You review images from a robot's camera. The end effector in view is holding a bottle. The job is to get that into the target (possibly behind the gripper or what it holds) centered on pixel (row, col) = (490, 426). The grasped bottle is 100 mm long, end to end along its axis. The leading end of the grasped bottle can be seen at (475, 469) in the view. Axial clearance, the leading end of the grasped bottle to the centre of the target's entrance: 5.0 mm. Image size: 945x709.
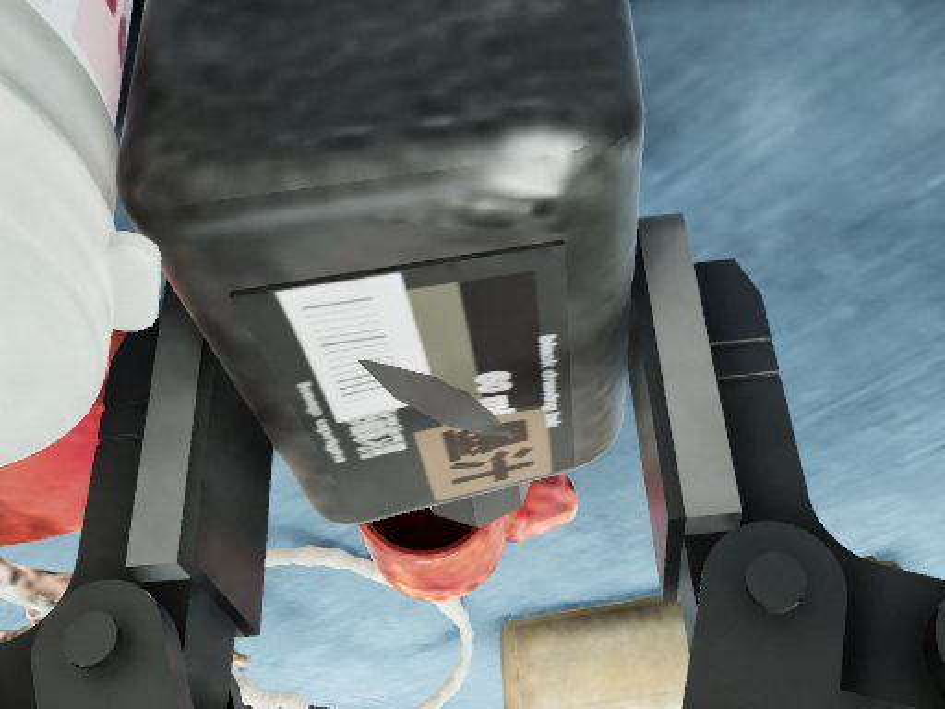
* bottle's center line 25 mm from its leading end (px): (459, 406)
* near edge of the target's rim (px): (438, 549)
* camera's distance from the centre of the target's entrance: 18.5 cm
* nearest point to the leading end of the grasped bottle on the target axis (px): (422, 478)
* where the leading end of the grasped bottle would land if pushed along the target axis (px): (477, 481)

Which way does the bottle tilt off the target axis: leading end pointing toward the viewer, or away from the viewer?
away

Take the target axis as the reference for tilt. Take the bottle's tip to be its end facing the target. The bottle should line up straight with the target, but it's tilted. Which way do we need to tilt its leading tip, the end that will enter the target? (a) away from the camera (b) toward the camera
b

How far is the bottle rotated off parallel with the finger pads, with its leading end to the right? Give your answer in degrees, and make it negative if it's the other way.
-1.2

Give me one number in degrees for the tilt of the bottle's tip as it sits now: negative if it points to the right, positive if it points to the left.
-1.7°

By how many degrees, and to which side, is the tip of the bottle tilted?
1.7° to the right
